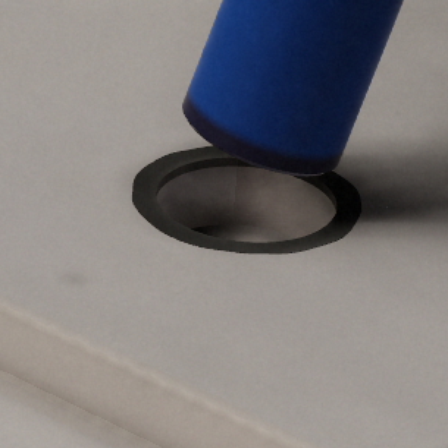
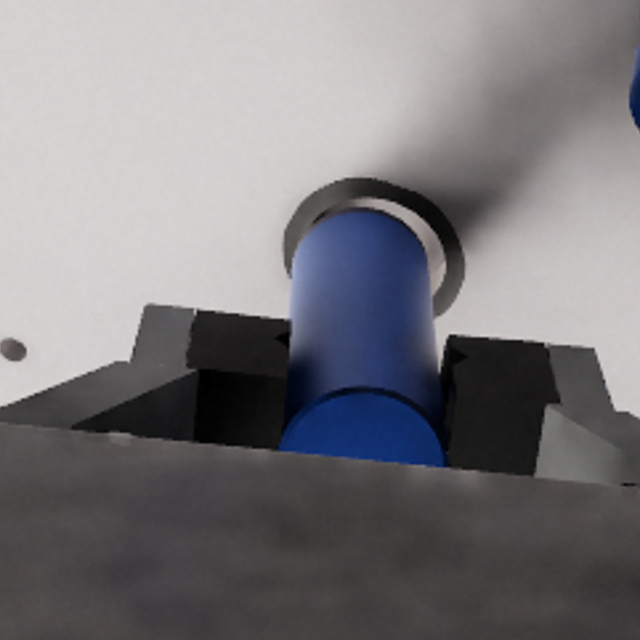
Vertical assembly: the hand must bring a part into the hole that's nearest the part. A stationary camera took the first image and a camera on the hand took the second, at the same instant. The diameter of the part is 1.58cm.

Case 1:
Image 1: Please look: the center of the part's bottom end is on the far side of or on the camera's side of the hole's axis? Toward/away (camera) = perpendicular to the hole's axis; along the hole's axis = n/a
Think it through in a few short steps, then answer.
Image 1: leading end at [259, 137], hole at [246, 199]
Image 2: leading end at [360, 269], hole at [373, 259]
Let g be the gap along the axis, d the offset away from image 1's camera, and s the offset to the right in image 1
s ≈ 0.7 mm
In image 1 it looks 6.0 mm out along the axis: 0.89 g + 0.46 d = 6.0
In image 2 it looks 1.6 mm out along the axis: 0.57 g - 0.57 d - 0.59 s = 1.6
Solving: g = 5.6 mm, d = 2.1 mm
Final answer: Far side
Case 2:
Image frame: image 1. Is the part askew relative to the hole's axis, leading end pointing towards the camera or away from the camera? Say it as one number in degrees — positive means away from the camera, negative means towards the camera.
-5
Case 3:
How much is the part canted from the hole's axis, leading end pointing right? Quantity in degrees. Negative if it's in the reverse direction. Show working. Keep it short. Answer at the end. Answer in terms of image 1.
Leading end at [259, 137]
10 mm back along its center line: [295, 44]
If it were straight, that would be at [267, 42]
The difference has a component of 28.2 px right
At about 10.69 px/mm, that's 28.2 / 10.69 = 2.6 mm
Its tail end leans asin(2.6 / 10) = 15° that way, so its leading end points left
Final answer: -15
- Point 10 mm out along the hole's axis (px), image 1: [254, 105]
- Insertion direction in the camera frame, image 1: [-0.09, 0.85, 0.51]
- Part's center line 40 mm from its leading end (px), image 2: [361, 422]
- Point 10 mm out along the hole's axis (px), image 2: [358, 307]
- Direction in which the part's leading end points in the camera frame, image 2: [0.04, -0.38, 0.92]
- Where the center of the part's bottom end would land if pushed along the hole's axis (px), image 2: [368, 243]
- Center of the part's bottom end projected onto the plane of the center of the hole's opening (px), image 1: [254, 189]
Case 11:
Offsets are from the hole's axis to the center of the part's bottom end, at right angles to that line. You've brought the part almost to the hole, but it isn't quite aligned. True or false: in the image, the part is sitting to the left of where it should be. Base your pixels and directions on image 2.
True
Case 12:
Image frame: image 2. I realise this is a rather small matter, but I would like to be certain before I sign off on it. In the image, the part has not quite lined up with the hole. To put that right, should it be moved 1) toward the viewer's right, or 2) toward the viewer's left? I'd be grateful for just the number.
1
